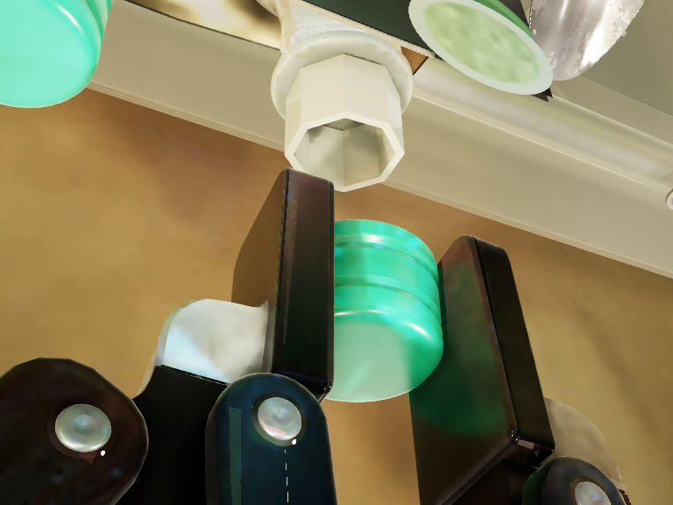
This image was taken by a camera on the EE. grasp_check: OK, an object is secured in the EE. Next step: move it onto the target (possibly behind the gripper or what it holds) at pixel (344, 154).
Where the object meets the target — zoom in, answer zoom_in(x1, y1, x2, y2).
zoom_in(130, 80, 510, 460)
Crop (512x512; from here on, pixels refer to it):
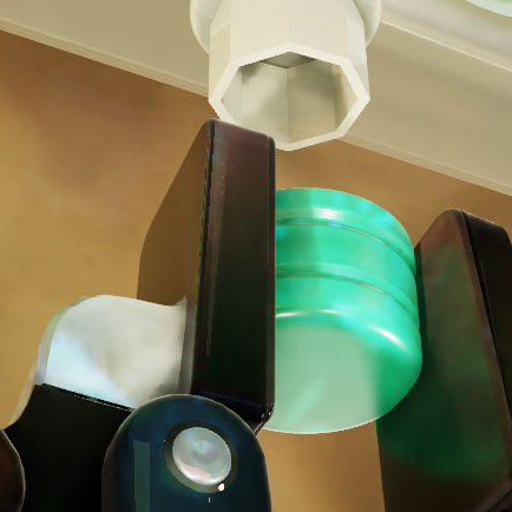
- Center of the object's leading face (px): (305, 256)
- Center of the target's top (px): (288, 100)
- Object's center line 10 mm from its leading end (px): (304, 326)
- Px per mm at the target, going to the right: 7.9
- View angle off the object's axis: 51 degrees
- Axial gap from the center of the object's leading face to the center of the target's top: 22 mm
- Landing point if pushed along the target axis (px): (298, 114)
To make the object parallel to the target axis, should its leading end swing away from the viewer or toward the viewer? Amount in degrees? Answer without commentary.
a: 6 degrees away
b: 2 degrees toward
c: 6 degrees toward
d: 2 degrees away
c
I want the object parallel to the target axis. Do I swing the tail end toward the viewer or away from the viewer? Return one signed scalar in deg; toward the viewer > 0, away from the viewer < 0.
-6
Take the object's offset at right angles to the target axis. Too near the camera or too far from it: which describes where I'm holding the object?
Too far from it.
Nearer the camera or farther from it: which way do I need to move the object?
Nearer the camera.
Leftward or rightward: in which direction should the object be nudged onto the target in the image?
Leftward
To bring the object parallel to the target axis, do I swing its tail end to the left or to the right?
Right
